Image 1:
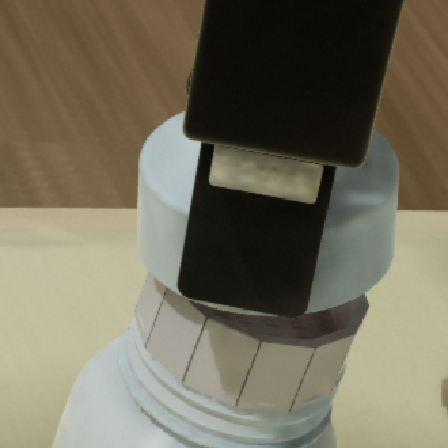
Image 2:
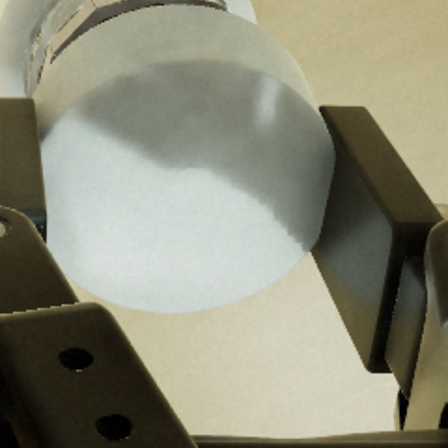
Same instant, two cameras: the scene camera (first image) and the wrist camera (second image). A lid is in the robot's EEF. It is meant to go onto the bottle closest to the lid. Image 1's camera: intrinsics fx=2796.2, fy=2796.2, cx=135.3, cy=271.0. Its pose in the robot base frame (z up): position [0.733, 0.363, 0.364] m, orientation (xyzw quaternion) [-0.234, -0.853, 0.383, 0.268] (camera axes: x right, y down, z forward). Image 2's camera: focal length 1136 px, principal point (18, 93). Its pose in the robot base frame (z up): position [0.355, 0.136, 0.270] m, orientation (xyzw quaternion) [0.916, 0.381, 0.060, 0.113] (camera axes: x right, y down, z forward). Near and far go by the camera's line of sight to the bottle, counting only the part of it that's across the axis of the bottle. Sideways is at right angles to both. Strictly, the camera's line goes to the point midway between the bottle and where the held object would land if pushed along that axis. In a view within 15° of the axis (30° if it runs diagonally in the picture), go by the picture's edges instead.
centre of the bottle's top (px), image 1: (264, 276)
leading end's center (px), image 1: (265, 243)
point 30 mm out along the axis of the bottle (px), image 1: (318, 137)
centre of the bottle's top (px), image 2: (158, 109)
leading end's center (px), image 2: (168, 133)
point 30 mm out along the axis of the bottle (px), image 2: (190, 168)
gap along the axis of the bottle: 6.8 mm
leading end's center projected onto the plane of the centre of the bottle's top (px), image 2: (161, 121)
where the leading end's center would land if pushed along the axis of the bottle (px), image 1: (253, 274)
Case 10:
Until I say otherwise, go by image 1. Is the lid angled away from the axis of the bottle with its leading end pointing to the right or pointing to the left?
right
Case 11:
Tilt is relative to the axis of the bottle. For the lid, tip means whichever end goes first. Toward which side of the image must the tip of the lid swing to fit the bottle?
Left
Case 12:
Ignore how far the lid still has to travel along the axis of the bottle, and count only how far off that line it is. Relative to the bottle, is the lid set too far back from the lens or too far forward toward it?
Too far forward toward the lens, 0.8 mm.
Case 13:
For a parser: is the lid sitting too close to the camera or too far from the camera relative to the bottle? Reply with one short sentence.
It is too close to the camera.
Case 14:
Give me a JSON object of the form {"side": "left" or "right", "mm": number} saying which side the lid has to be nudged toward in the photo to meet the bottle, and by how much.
{"side": "right", "mm": 1.9}
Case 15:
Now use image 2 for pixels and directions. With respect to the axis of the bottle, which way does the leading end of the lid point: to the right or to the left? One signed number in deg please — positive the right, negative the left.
8
